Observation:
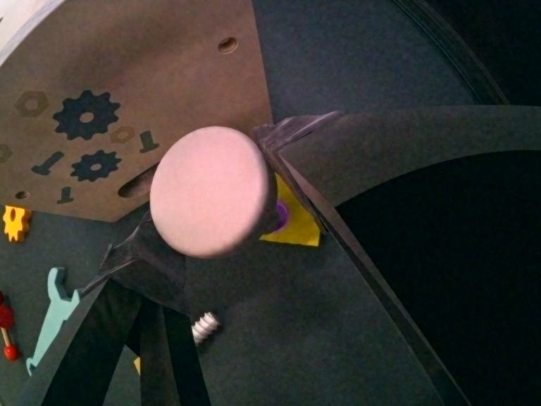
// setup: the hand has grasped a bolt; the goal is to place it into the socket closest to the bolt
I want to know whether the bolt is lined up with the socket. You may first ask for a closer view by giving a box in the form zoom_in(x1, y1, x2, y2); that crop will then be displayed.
zoom_in(190, 150, 300, 260)
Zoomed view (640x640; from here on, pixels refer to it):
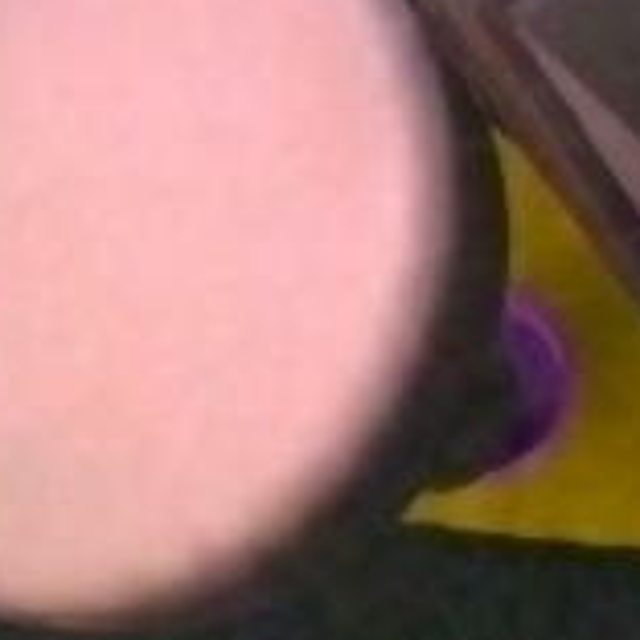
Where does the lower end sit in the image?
(433,404)
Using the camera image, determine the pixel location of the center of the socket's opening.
(469,379)
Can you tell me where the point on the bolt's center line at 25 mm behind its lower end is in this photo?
(316,345)
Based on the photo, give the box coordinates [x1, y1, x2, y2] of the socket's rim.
[376, 287, 563, 473]
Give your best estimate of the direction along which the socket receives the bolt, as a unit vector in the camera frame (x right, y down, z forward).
[0.08, 0.14, 0.99]
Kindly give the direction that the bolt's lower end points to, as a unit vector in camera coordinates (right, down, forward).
[0.26, 0.20, 0.94]
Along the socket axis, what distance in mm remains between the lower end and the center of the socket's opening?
Hard to tell when looking along the axis: probably 6 to 19 mm. A side view would settle it.
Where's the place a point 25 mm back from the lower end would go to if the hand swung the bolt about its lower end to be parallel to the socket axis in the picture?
(391,371)
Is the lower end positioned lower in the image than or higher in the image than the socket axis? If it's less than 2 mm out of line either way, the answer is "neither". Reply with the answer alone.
Lower
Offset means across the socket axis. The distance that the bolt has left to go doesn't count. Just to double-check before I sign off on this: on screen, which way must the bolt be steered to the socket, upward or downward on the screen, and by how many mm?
Upward, 3 mm
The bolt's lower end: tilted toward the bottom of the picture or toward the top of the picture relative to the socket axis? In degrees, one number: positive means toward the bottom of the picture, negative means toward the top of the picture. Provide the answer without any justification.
4
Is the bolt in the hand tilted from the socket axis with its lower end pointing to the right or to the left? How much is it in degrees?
Right, 11 degrees
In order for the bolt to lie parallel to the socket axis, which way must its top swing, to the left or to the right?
Right
